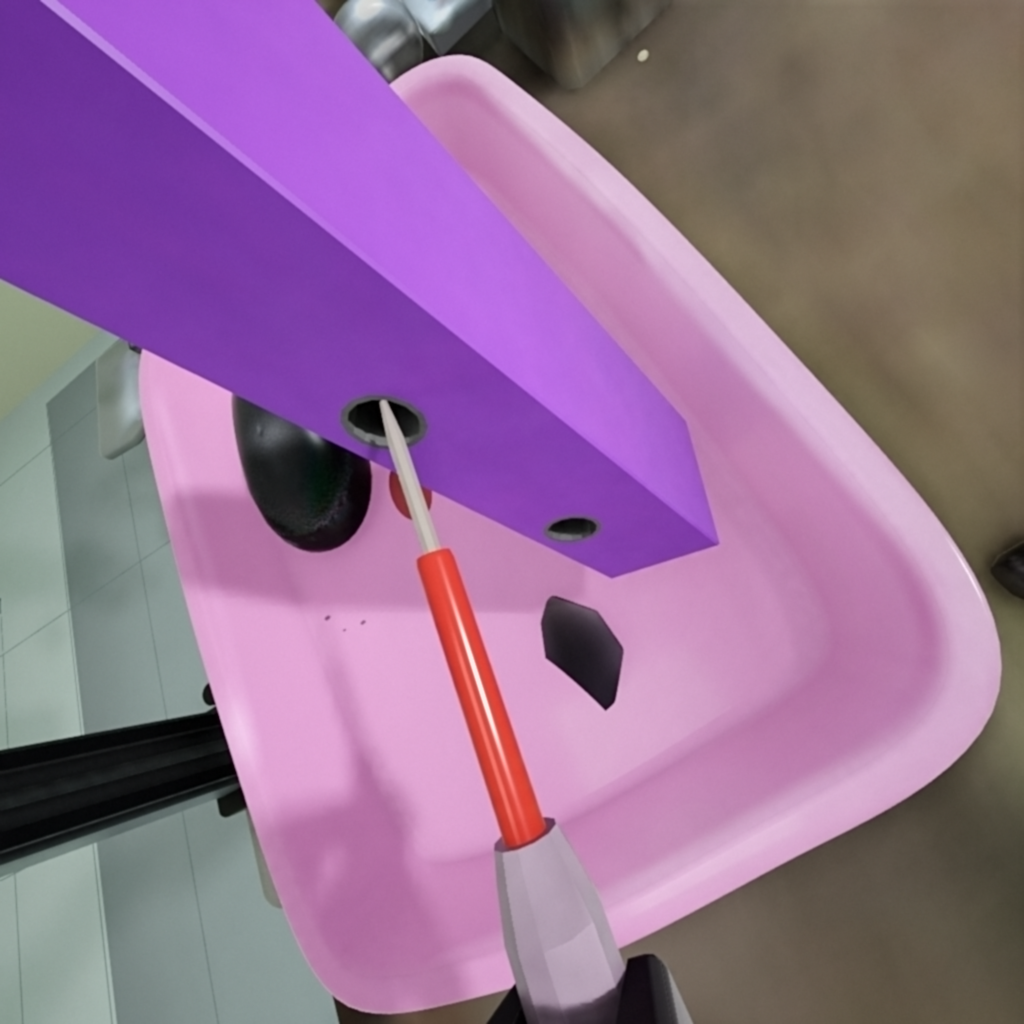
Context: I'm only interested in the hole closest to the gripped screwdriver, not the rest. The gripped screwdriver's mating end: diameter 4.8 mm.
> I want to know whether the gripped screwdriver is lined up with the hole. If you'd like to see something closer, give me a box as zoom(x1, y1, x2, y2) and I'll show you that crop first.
zoom(240, 300, 590, 650)
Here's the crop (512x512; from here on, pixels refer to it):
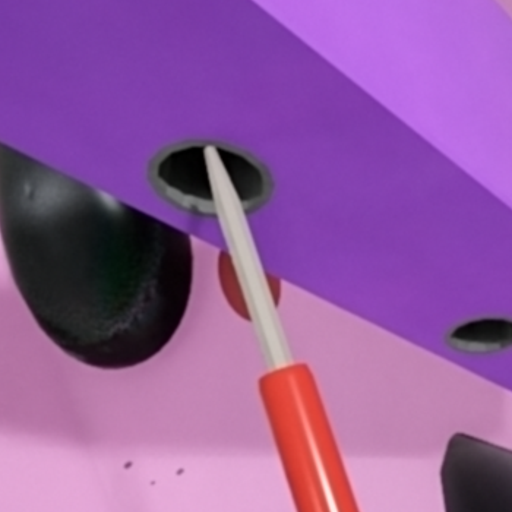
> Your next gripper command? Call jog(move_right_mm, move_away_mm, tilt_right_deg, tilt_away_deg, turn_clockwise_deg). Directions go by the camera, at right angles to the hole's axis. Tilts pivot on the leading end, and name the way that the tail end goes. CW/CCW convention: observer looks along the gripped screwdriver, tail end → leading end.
jog(0.5, 6.0, -21, -8, 0)
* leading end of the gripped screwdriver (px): (209, 149)
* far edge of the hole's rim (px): (208, 212)
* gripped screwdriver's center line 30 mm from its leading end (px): (312, 464)
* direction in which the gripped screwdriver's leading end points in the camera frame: [-0.34, -0.91, 0.25]
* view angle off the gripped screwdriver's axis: 59°
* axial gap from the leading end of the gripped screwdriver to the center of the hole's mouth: 1.1 mm
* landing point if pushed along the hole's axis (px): (210, 140)
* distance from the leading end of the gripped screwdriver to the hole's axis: 6.0 mm
